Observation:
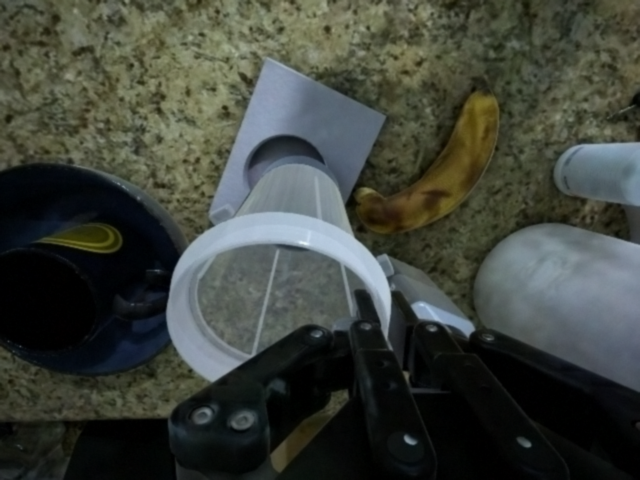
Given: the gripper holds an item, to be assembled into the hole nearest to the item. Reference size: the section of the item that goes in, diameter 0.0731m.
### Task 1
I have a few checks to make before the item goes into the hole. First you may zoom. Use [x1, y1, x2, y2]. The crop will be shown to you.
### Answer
[150, 60, 510, 420]
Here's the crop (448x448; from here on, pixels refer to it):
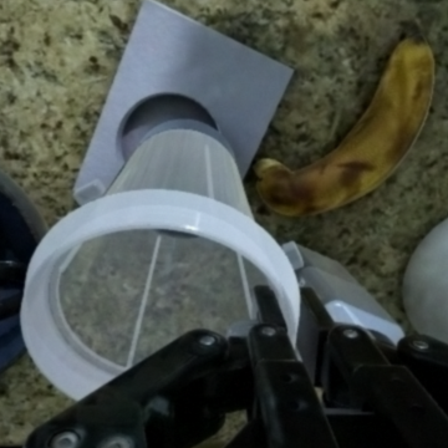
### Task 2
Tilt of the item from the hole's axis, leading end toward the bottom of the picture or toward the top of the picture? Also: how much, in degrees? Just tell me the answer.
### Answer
Up, 16 degrees
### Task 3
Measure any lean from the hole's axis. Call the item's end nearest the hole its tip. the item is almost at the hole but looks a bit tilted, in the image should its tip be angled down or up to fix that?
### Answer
its tip should be angled down.
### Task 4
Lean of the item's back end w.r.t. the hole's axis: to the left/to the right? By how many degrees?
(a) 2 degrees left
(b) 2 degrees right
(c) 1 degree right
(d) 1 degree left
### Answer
a
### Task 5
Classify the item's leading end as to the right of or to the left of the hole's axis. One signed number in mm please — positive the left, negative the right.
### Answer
-11
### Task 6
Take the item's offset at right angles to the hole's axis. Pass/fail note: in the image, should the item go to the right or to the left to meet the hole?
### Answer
To the left
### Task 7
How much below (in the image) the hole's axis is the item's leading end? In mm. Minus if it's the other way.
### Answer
13
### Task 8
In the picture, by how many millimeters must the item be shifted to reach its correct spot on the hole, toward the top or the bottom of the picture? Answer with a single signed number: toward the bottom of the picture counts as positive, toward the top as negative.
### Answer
-13 mm
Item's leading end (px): [185, 169]
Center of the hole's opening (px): [169, 148]
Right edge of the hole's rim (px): [222, 148]
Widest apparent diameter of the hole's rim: 109 px
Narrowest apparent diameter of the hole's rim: 106 px
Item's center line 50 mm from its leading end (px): [180, 201]
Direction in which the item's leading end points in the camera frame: [0.00, -0.50, 0.87]
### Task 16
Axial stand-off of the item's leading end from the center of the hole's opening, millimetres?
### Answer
Unclear when looking along the axis: roughly 0 to 24 mm. A side view would help.
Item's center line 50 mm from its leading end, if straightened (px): [183, 179]
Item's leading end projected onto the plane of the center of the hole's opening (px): [185, 166]
